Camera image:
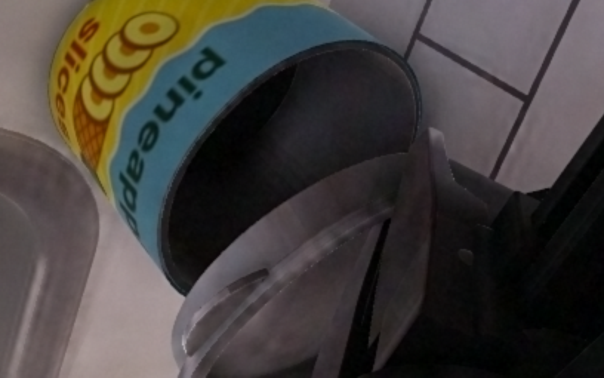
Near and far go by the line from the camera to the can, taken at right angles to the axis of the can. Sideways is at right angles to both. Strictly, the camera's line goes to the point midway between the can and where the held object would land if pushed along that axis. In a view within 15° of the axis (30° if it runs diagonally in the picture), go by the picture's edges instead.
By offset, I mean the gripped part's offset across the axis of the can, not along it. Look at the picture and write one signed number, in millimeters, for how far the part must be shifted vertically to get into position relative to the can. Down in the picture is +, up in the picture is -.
-9 mm
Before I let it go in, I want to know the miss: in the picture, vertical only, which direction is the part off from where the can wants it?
Down
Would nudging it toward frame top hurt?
No
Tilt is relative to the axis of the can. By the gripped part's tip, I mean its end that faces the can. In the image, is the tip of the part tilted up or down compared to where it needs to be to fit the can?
up
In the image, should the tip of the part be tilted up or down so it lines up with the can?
down
